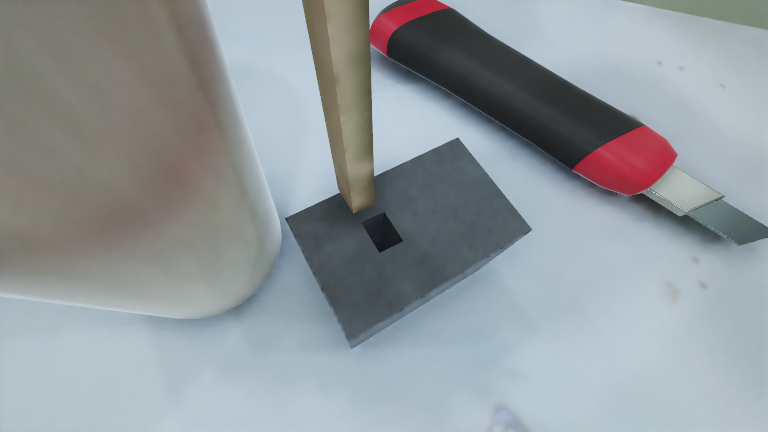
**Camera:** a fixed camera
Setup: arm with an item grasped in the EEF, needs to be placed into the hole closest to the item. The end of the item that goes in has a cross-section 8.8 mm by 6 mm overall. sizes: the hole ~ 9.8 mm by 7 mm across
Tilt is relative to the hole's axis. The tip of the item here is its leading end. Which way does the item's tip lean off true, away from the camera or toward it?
Toward
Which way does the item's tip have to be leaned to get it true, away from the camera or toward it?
Away
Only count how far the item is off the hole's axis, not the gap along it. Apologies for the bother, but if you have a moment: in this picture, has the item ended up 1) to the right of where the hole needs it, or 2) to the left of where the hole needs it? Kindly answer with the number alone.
2
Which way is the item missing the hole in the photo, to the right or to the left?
It's missing it to the left.
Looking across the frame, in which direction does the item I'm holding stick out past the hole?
To the left.
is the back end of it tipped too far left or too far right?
left
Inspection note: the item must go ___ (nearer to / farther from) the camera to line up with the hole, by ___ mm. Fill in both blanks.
Nearer to, 7 mm
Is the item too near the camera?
No
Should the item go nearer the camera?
Yes
